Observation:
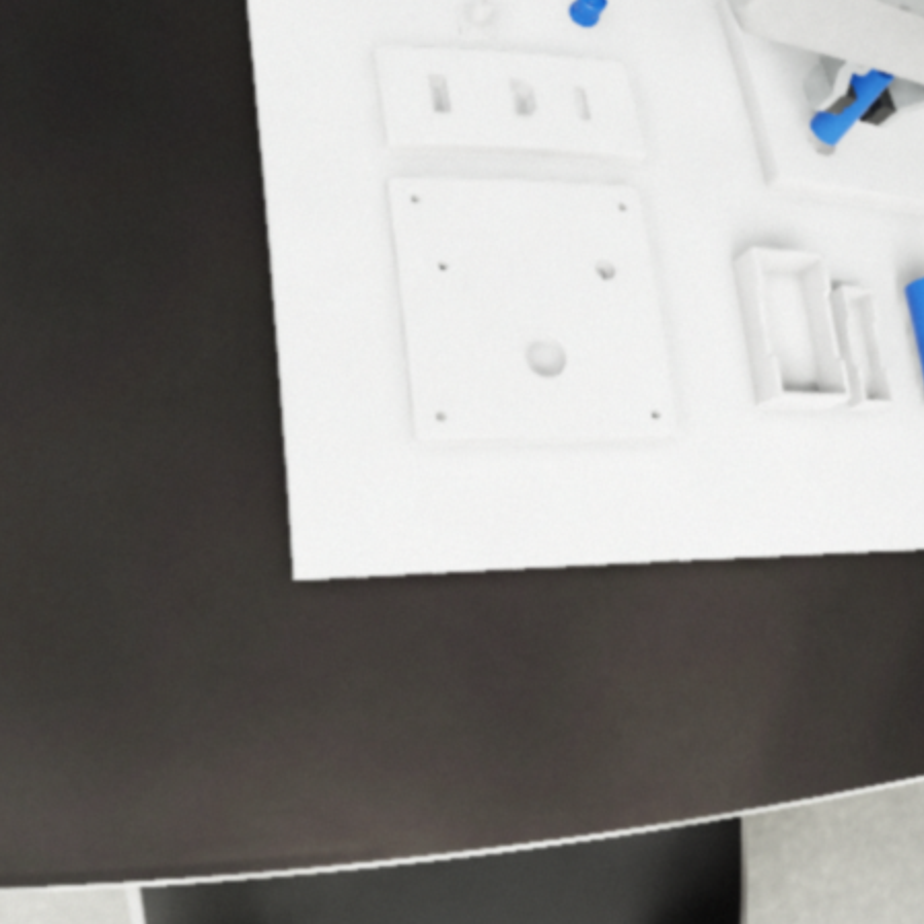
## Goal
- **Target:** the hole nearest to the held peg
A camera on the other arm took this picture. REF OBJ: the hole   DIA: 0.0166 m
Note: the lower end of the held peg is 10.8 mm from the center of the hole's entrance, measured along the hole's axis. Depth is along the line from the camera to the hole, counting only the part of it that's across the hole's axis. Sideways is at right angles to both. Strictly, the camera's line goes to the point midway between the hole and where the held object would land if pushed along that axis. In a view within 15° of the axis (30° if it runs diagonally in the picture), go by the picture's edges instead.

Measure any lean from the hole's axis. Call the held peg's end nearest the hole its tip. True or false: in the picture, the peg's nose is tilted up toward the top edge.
False
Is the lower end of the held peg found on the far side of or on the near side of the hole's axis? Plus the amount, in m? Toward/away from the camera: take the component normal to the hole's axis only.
0.007 m to the near side
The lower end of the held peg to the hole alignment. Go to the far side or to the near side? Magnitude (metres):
0.007 m to the far side
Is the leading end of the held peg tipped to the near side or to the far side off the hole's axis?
Near side
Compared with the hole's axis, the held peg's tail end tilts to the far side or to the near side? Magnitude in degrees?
11 degrees to the far side
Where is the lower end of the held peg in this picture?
(823, 132)
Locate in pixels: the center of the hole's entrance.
(821, 139)
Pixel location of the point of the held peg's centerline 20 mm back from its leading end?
(846, 105)
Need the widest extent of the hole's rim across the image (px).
36
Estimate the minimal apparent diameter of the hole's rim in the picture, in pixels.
22
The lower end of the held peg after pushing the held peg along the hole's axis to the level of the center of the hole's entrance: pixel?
(811, 142)
